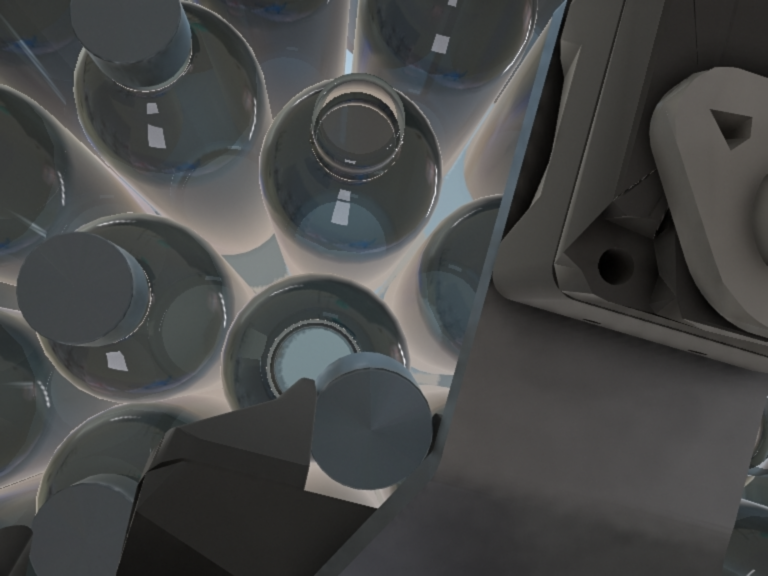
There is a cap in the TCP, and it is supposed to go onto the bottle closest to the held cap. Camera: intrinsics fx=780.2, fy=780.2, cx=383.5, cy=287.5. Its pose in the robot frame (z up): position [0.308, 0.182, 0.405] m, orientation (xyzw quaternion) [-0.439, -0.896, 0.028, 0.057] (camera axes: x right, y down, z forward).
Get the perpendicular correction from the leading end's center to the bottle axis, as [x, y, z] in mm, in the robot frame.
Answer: [-0.3, -15.8, 0.0]
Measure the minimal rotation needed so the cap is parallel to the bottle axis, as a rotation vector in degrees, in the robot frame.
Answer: [9, -10, 0]
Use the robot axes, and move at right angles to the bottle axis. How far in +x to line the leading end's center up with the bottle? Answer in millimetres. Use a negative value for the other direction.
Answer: 0
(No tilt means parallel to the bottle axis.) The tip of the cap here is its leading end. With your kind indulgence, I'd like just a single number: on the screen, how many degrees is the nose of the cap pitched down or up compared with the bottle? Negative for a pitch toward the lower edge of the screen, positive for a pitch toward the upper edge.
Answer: +13.1°
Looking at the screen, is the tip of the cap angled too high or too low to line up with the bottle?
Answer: Too high
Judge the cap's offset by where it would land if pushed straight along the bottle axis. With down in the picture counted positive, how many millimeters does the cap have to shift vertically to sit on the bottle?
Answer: -10 mm
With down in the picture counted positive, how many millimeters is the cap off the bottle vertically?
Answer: 10 mm
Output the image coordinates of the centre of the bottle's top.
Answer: [314, 367]
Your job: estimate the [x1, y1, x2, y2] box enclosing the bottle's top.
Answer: [266, 319, 362, 415]
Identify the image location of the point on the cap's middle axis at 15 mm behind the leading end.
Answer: [370, 427]
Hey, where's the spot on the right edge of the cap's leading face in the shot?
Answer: [422, 408]
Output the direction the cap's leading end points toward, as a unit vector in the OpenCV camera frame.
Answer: [-0.10, -0.13, 0.99]
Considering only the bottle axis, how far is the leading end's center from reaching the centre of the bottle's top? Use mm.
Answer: Hard to tell from nearly end-on: probably 3 to 24 mm. A side view would help.
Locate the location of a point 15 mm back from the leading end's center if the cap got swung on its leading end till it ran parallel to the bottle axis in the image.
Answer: [368, 412]
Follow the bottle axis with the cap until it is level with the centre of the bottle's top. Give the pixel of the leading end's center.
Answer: [362, 406]
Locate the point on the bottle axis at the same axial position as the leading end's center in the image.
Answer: [314, 367]
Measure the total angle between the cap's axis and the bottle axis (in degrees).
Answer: 13.2°
